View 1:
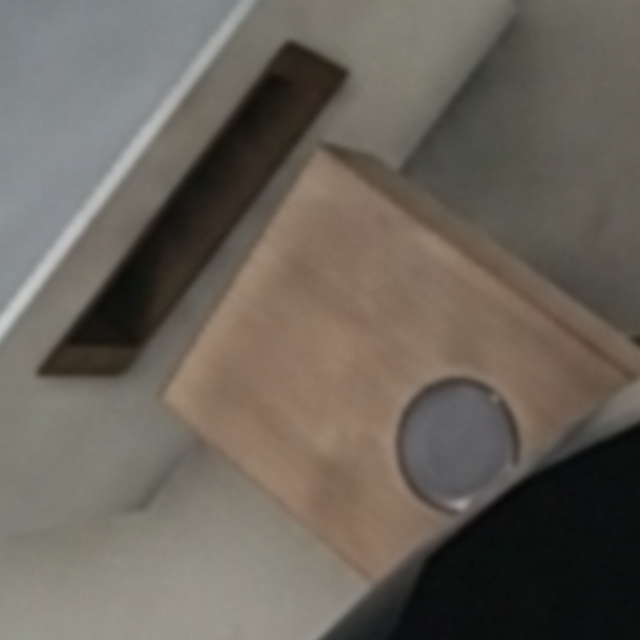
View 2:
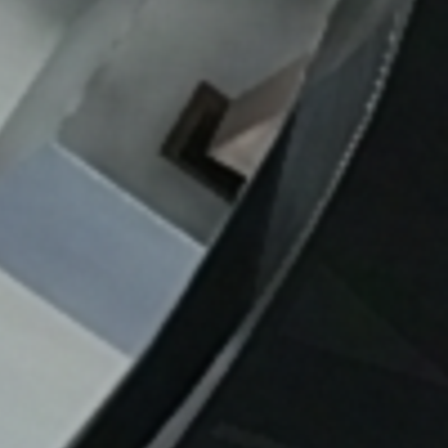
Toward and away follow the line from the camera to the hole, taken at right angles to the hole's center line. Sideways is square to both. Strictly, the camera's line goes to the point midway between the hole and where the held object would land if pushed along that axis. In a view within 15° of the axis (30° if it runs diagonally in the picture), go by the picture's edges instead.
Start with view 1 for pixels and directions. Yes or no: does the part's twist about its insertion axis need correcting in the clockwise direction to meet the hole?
Yes
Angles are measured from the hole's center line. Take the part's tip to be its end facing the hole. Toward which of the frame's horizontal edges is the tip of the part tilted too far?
Toward the bottom edge
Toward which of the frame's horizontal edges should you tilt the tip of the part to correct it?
Toward the top edge
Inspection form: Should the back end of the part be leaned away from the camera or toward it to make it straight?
The back end should be leaned 5° away from the camera.
